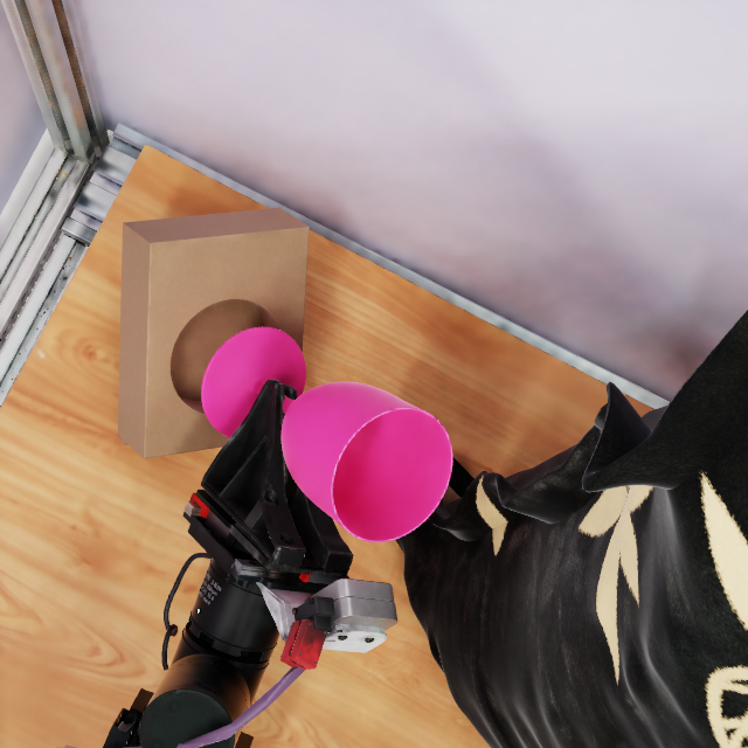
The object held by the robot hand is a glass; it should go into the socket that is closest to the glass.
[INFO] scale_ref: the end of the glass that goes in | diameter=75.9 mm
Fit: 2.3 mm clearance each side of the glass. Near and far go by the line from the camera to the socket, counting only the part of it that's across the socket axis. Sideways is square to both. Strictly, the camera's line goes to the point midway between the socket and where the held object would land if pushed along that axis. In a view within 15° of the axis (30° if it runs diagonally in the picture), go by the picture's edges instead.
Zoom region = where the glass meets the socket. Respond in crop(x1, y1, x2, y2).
crop(100, 190, 440, 530)
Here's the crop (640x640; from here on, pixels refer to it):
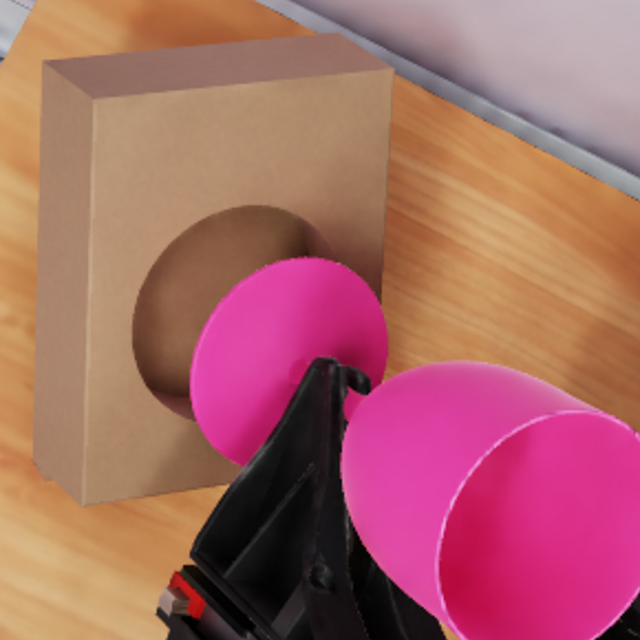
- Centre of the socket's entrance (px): [238, 315]
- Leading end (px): [288, 363]
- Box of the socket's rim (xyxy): [131, 206, 342, 423]
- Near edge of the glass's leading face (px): [215, 305]
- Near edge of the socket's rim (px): [161, 253]
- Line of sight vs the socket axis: 33°
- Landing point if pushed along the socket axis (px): [241, 325]

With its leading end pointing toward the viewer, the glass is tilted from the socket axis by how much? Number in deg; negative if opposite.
+1

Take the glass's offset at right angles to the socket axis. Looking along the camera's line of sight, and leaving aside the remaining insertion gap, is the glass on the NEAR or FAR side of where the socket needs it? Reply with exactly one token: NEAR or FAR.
FAR

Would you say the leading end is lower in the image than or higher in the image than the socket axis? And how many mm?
2.1 mm lower

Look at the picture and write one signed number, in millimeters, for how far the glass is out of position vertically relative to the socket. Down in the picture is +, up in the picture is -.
+2.1 mm

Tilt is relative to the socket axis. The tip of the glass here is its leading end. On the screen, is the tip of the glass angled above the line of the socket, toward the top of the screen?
No
